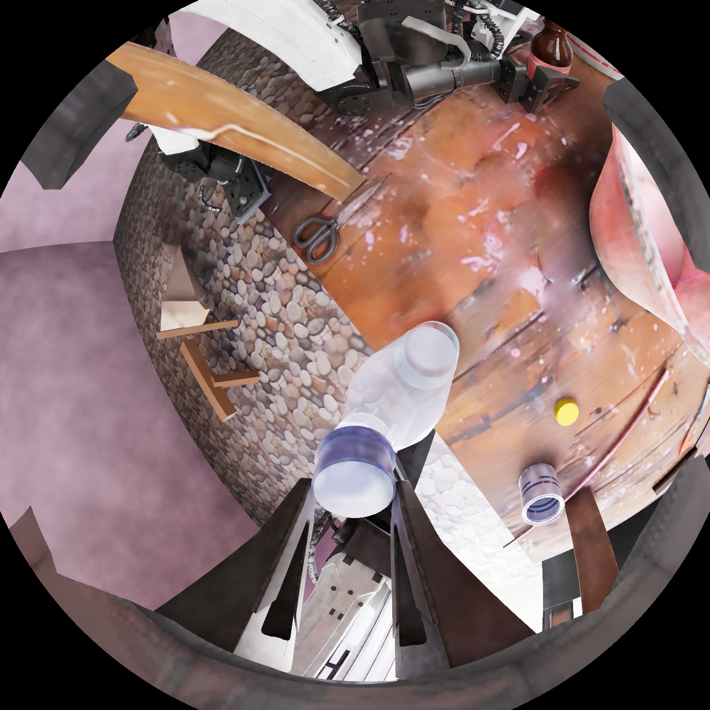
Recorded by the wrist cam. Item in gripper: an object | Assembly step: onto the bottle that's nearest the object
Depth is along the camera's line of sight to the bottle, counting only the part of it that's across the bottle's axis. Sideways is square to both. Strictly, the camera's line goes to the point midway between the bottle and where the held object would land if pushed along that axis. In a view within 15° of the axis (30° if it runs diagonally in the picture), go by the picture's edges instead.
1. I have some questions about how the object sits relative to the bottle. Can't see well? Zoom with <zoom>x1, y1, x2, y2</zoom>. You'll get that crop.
<zoom>280, 390, 420, 530</zoom>
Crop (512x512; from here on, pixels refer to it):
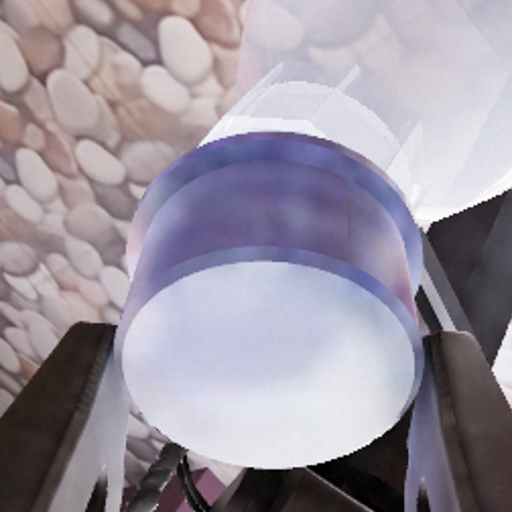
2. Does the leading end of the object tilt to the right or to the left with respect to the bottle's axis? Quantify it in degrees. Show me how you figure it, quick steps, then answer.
Leading end at (274, 256)
20 mm back along its center line: (267, 375)
If it were straight, that would be at (189, 364)
The difference has a component of 66.9 px to the right
At about 10.26 px/mm, that's 66.9 / 10.26 = 6.5 mm
Its tail end leans asin(6.5 / 20) = 19° that way, so its leading end points to the left
=> Left, 19°
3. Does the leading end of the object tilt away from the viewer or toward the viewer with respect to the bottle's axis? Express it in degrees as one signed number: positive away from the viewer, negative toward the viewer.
13
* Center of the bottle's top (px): (282, 213)
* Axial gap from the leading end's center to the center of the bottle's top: 7.3 mm
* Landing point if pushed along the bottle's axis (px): (300, 223)
